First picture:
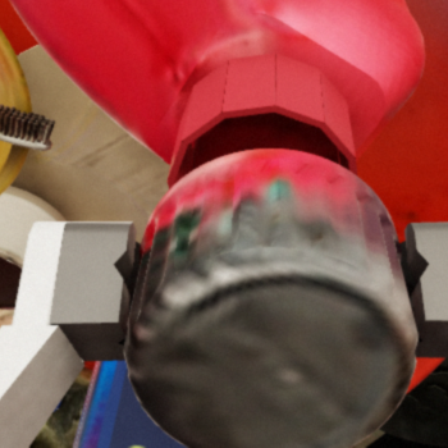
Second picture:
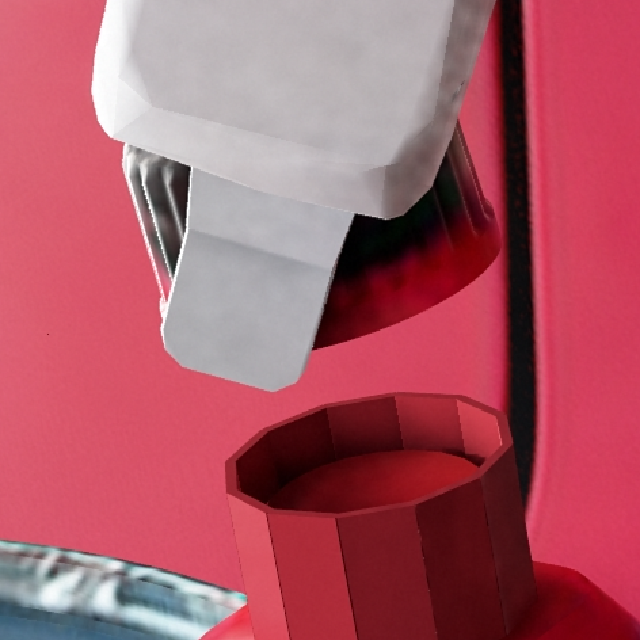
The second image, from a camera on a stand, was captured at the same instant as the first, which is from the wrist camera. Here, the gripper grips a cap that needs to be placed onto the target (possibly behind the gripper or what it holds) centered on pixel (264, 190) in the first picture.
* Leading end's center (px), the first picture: (270, 265)
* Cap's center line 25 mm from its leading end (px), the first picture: (272, 365)
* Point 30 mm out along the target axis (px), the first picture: (261, 296)
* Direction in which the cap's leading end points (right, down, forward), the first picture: [-0.04, -0.48, 0.88]
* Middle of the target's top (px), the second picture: (367, 452)
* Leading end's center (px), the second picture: (334, 285)
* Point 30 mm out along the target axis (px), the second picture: (329, 239)
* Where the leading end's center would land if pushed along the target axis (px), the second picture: (363, 448)
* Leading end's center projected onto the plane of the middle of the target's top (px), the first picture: (272, 187)

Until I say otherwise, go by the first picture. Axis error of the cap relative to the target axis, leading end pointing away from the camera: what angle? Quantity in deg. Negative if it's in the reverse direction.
7

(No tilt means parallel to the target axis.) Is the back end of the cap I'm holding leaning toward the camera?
Yes.

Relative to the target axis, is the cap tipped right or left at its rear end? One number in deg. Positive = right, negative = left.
1

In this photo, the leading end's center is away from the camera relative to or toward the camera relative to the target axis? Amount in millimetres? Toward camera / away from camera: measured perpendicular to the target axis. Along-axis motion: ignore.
Toward, 1 mm

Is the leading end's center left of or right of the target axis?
Right

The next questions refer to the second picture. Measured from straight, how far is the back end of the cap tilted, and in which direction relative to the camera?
2°, away from the camera
